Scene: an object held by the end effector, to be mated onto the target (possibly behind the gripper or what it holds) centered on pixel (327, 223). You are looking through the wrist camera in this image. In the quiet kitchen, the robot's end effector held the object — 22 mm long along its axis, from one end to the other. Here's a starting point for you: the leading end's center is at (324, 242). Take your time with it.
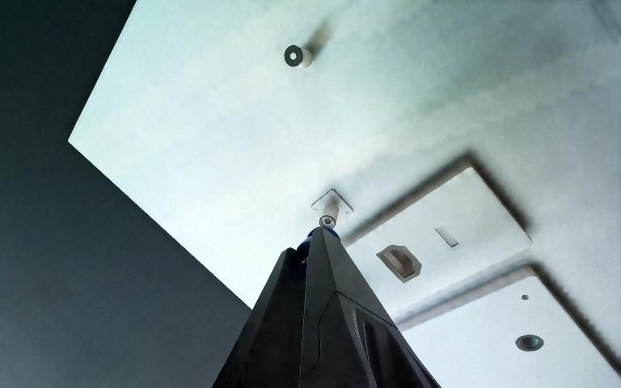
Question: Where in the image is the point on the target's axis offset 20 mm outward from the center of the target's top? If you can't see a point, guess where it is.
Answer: (319, 245)
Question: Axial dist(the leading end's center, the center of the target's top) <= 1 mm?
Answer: no
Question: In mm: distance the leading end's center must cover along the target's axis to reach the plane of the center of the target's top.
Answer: 23 mm
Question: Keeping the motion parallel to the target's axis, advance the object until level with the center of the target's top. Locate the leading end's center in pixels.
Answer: (332, 216)
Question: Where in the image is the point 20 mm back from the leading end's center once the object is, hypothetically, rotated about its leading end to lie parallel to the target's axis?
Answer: (315, 273)
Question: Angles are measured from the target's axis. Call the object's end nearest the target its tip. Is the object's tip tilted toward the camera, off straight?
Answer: No.
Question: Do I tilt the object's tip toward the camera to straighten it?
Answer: Yes.
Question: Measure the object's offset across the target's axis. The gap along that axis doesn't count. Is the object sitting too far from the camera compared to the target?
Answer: No
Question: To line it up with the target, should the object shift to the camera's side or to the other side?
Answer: the other side
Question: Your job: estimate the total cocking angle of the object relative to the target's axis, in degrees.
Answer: 12°
